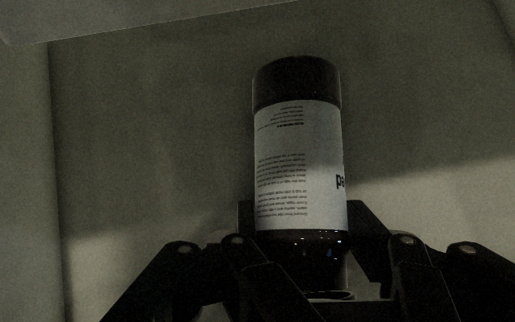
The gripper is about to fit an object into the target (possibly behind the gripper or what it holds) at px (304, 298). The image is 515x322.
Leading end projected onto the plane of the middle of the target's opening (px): [304, 298]
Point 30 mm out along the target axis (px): [291, 231]
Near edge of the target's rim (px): [305, 305]
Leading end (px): [302, 286]
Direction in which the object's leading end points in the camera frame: [-0.01, 0.97, -0.23]

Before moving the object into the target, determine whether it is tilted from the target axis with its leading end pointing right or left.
Left

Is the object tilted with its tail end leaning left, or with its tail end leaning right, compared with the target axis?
Right

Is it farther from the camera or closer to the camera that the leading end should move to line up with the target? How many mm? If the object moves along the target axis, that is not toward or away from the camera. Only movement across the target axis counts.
Unclear from this view: somewhere between 14 mm closer and 1 mm farther. I'd look again from closer, or from another side.
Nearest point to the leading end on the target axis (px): [301, 286]
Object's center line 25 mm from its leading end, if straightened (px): [292, 231]
